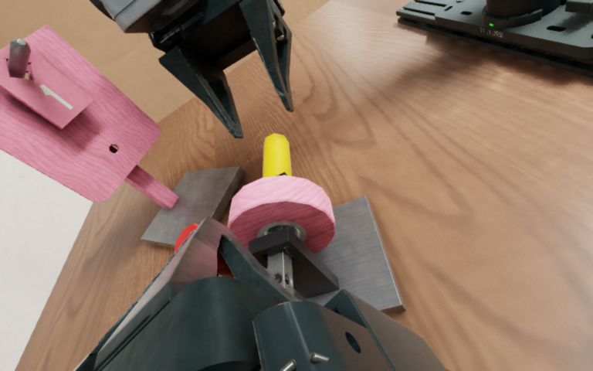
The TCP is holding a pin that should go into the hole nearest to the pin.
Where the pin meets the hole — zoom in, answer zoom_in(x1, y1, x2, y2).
zoom_in(240, 230, 340, 330)
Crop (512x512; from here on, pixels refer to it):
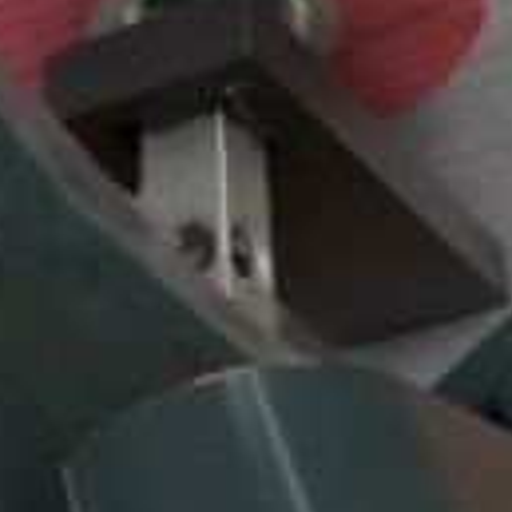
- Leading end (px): (174, 245)
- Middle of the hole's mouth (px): (182, 251)
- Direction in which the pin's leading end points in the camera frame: [0.60, 0.50, 0.63]
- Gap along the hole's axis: 2.7 mm
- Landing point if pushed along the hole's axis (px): (187, 254)
